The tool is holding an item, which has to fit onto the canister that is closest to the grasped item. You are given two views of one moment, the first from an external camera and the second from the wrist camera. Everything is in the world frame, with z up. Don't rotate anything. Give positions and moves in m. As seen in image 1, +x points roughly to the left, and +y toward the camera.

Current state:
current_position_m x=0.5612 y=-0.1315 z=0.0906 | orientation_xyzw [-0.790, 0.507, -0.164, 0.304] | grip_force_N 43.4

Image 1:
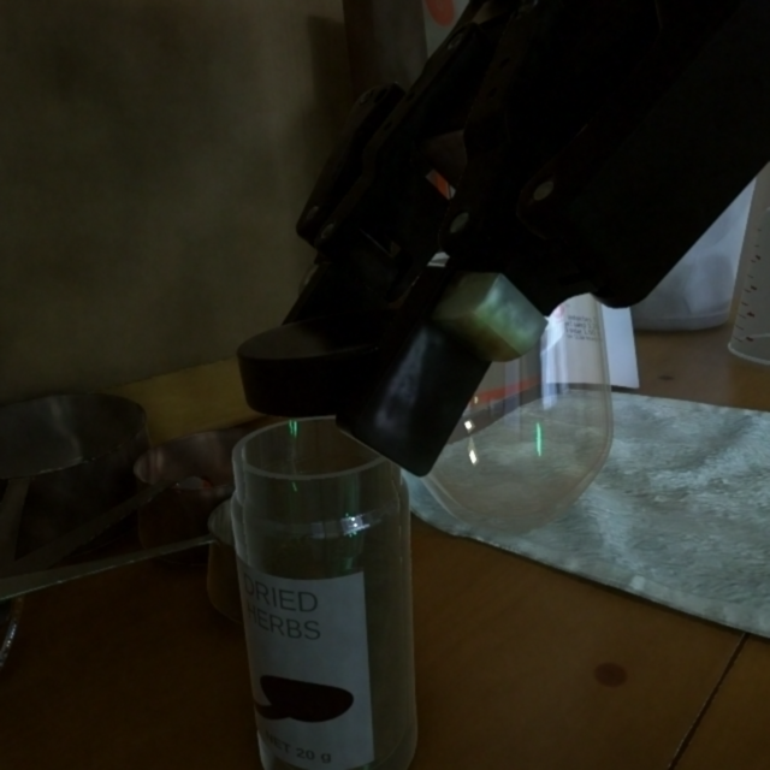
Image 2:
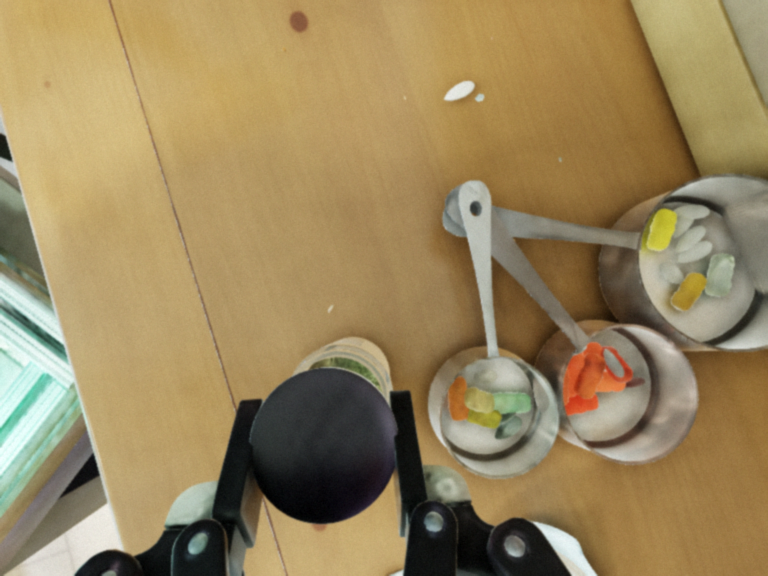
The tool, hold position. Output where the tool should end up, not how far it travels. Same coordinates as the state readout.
x=0.5612 y=-0.1315 z=0.0906

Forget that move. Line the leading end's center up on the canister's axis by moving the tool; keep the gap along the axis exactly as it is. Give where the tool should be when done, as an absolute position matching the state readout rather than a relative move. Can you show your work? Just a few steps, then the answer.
Now at x=0.5612 y=-0.1315 z=0.0906
Move by x=0.0069 y=0.0016 z=0.0000
x: 0.5612 + 0.0069 = 0.5681
y: -0.1315 + 0.0016 = -0.1299
z: 0.0906 + 0.0000 = 0.0906
=> x=0.5681 y=-0.1299 z=0.0906
